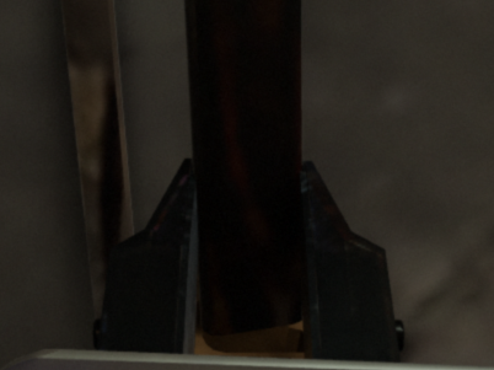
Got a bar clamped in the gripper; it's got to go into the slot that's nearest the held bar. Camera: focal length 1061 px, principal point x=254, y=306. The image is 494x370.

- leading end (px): x=252, y=320
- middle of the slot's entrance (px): x=258, y=339
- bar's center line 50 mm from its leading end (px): x=245, y=65
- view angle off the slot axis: 62°
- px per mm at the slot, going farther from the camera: 2.4
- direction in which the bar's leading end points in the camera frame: [0.02, 0.88, 0.47]
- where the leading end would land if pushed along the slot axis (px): x=250, y=333

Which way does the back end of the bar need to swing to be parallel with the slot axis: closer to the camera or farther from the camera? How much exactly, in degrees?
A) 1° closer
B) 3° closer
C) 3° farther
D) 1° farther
C

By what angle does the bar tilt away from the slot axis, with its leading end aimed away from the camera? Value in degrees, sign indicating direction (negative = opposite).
3

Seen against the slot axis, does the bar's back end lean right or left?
left

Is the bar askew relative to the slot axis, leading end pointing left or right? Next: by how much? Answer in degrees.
right, 10°

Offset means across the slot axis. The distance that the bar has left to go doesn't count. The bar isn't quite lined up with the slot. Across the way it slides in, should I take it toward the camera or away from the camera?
toward

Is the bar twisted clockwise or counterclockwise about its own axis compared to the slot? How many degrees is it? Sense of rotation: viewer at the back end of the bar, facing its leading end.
counterclockwise, 1°

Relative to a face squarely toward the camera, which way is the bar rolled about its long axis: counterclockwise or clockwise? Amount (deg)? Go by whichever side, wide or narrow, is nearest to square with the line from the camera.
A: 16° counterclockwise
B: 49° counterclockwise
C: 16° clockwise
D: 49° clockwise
A

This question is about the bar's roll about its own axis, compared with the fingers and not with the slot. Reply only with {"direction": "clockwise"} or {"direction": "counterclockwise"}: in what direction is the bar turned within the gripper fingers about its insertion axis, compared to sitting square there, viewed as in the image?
{"direction": "counterclockwise"}

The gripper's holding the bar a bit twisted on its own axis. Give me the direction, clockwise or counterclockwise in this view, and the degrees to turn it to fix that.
Clockwise, 17°
